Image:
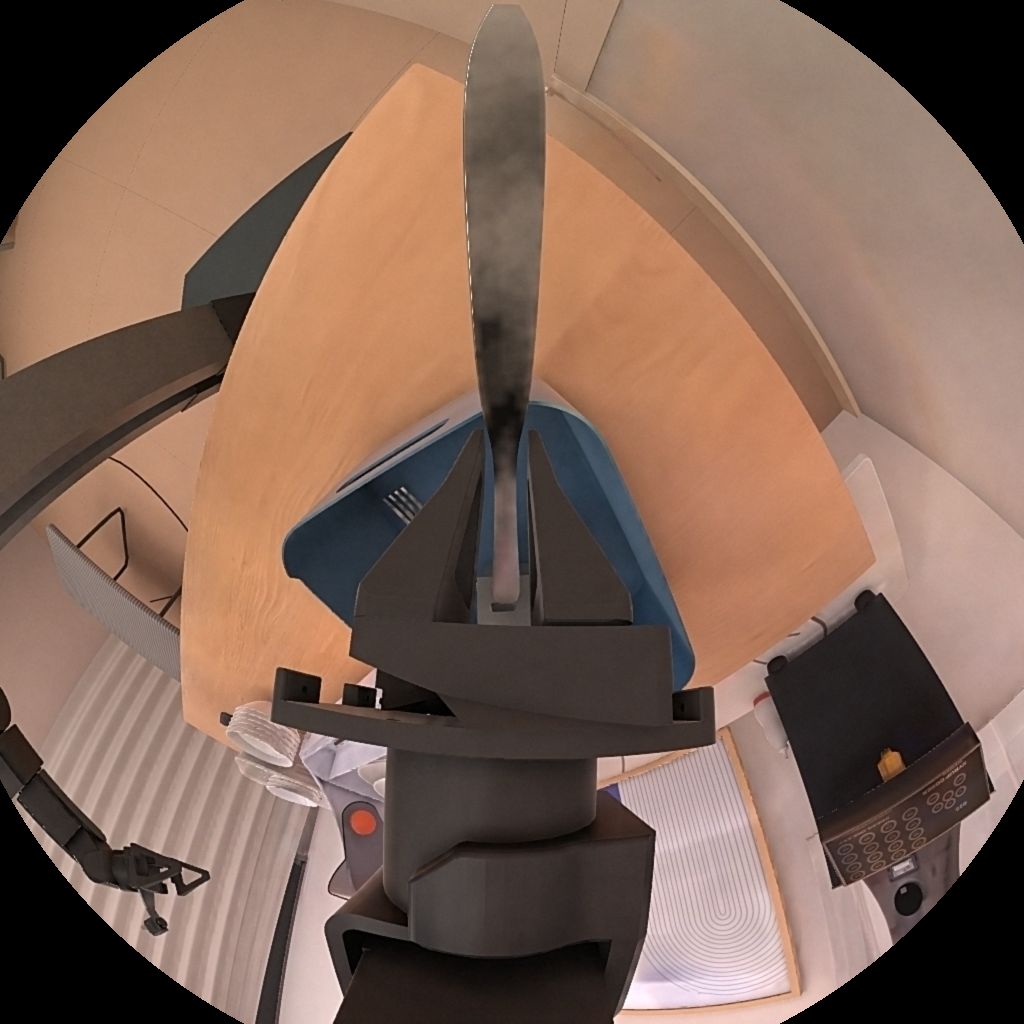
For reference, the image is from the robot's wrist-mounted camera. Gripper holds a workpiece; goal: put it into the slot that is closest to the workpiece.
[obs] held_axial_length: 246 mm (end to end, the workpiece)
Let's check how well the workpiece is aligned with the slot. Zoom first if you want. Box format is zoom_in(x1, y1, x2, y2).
zoom_in(470, 540, 570, 640)
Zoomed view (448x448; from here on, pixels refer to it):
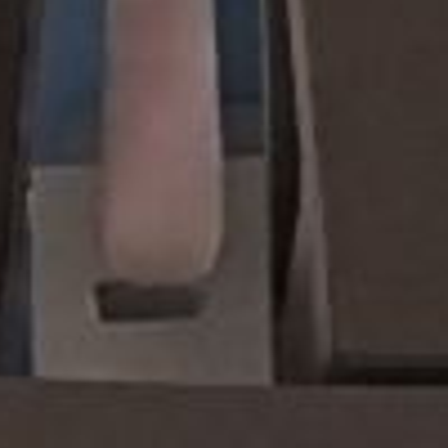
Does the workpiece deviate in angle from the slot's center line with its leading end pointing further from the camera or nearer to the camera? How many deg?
10° nearer
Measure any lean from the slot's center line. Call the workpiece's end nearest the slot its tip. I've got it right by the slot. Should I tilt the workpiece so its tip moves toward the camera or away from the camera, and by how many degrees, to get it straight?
Tip away from the camera, 10°
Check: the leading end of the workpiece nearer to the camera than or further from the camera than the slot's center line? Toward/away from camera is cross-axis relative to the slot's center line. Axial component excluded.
nearer
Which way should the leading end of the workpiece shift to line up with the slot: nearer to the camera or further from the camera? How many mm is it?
1.8 mm further
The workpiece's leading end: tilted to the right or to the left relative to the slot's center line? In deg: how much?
1° left
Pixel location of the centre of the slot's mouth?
[148, 299]
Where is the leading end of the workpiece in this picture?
[162, 274]
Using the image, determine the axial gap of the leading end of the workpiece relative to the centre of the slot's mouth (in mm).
17.3
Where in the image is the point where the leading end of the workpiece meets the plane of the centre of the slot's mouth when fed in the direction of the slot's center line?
[164, 310]
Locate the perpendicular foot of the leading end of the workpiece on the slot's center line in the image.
[145, 262]
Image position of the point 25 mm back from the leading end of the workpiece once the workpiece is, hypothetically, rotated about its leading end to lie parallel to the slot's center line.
[159, 213]
